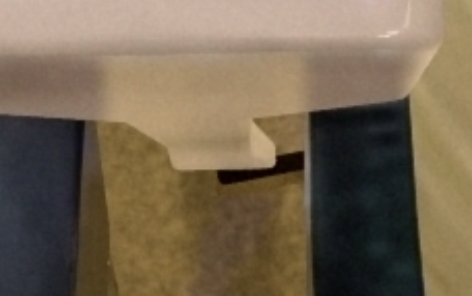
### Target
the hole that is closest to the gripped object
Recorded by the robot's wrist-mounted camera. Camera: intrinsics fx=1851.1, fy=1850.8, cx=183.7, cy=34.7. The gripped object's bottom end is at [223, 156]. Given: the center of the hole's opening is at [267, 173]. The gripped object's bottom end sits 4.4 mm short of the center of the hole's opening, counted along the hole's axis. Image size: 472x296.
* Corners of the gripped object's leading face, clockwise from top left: [176, 144], [270, 142], [271, 168], [176, 170]
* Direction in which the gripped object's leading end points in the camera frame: [0.04, 0.10, 0.99]
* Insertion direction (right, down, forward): [0.03, -0.01, 1.00]
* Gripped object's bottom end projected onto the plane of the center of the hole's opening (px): [224, 153]
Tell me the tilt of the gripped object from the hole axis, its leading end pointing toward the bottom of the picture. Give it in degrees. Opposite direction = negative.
6
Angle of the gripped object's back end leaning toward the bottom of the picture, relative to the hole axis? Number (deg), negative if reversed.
-6
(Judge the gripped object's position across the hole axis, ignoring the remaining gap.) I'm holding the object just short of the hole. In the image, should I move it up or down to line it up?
down
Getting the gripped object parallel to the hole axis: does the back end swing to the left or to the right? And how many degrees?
Right, 1 degree
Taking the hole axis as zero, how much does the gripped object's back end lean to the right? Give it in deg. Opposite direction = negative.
-1
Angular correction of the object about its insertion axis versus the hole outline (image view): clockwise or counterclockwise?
counterclockwise
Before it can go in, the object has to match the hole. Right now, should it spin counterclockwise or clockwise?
counterclockwise
